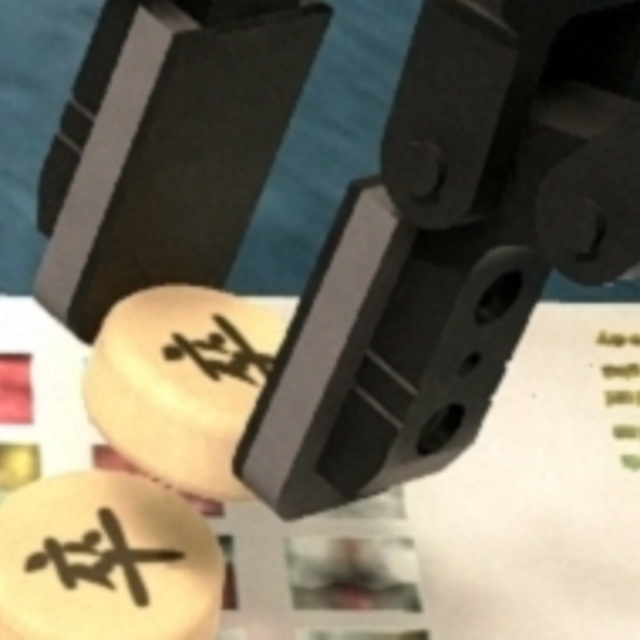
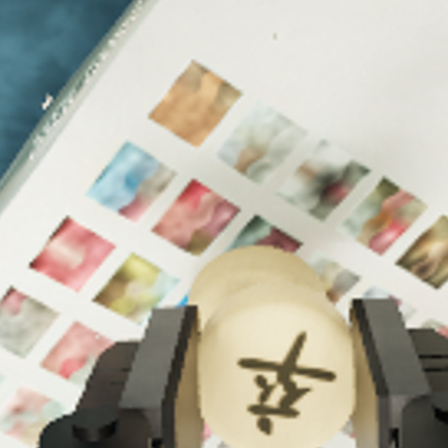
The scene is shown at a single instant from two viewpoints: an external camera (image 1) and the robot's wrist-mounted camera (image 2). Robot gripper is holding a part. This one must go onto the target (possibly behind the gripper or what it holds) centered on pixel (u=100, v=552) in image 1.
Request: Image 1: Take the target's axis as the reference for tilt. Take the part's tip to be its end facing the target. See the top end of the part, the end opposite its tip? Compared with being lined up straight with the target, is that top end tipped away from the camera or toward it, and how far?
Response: Away from the camera, 13.6 degrees.
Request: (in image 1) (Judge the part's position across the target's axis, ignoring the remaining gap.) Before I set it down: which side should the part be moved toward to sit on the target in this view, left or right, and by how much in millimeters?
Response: Left, 8 millimeters
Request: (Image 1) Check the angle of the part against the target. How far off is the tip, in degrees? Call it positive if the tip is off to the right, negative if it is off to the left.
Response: -14.3°
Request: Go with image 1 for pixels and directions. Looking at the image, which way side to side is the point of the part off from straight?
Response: Left
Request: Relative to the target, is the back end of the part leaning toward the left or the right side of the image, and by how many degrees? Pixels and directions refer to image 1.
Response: Toward the right side, 14.3 degrees
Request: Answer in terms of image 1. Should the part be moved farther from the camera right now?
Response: No
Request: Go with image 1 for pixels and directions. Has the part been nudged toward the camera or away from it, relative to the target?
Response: Away from it
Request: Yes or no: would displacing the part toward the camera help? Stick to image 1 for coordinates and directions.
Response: Yes
